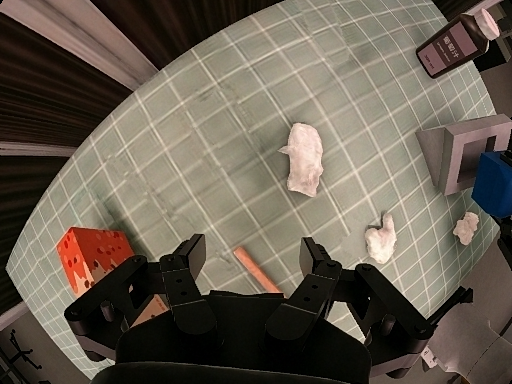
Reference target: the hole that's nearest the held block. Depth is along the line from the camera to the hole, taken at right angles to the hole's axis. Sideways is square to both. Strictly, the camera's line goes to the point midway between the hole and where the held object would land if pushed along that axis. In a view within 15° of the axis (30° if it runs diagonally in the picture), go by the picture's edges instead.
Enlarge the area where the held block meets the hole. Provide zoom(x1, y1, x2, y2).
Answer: zoom(412, 100, 512, 200)
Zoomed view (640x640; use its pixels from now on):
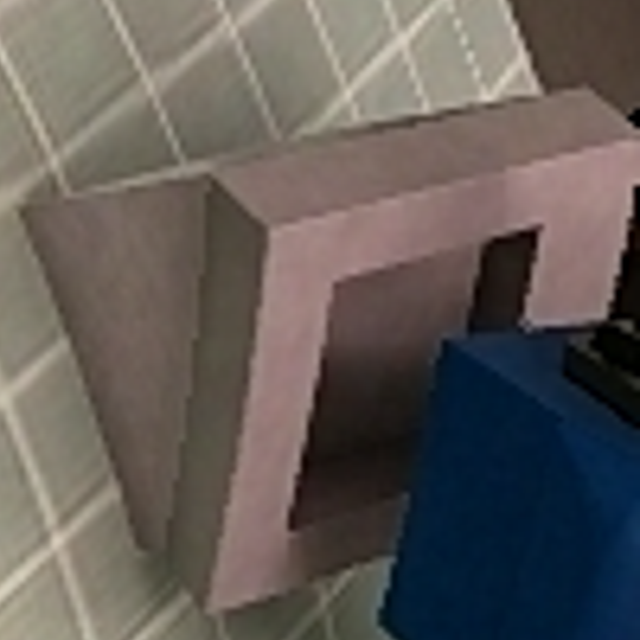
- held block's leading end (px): (501, 472)
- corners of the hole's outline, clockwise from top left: (332, 281), (542, 224), (482, 467), (283, 533)
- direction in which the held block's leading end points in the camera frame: [0.13, -0.51, 0.85]
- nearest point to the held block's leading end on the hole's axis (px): (493, 473)
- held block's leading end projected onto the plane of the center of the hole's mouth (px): (426, 381)
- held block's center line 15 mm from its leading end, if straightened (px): (539, 521)
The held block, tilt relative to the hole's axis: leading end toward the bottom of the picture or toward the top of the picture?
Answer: down
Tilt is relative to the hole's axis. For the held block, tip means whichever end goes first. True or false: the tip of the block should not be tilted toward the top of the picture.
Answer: False
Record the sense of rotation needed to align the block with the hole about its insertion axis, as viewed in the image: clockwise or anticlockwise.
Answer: anticlockwise
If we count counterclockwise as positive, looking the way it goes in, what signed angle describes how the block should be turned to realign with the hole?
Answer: 9.6°
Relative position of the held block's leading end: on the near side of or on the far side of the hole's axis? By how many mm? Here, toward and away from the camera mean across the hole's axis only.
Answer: Can't tell exactly from this view: probably between 4.0 mm to the near side and 8.0 mm to the far side. A closer look or another angle would help.
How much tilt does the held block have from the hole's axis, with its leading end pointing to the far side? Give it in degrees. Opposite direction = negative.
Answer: 5.4
